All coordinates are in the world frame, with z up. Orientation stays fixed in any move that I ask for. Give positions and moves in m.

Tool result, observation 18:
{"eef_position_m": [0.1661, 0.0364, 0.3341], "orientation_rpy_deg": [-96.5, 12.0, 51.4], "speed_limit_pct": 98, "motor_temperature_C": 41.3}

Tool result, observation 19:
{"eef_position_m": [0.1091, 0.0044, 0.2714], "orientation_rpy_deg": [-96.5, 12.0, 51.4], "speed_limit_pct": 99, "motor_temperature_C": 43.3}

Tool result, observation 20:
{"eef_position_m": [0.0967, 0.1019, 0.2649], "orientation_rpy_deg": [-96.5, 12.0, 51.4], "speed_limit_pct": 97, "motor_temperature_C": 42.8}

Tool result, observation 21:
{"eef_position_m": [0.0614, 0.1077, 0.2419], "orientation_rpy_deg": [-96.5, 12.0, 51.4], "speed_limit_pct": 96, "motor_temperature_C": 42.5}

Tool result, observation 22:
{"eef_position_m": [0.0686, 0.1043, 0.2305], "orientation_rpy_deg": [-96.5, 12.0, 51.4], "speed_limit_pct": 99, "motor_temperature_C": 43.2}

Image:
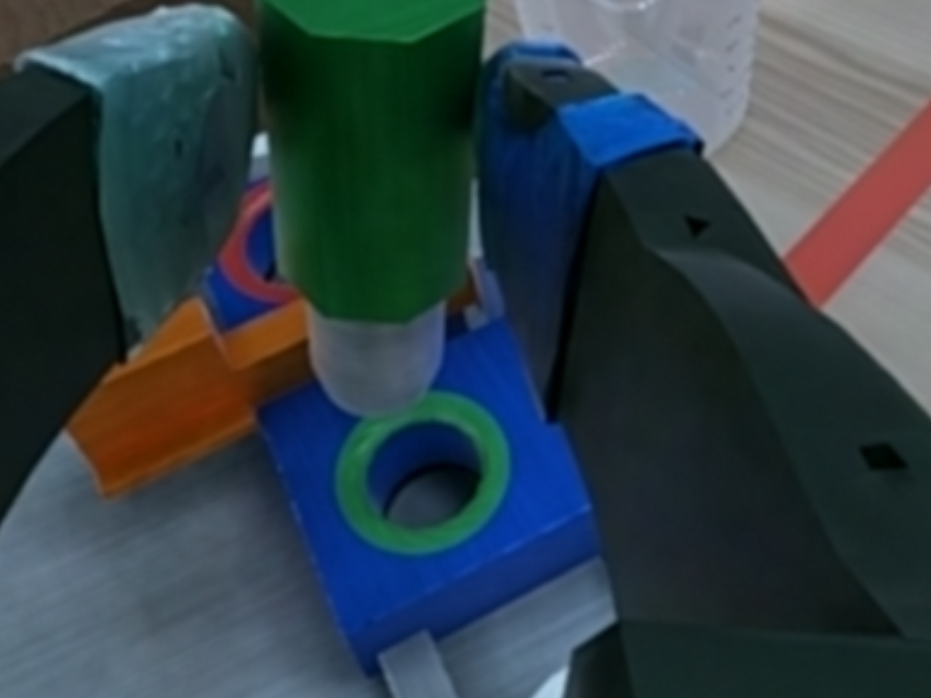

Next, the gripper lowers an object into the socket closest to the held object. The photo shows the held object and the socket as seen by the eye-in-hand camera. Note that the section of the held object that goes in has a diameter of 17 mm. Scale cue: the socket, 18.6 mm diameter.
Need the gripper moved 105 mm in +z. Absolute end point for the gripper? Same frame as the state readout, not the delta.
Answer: [0.0686, 0.1043, 0.3355]
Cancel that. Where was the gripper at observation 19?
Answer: [0.1091, 0.0044, 0.2714]
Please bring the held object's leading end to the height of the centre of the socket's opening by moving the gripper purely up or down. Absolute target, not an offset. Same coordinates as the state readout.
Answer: [0.0686, 0.1043, 0.1983]
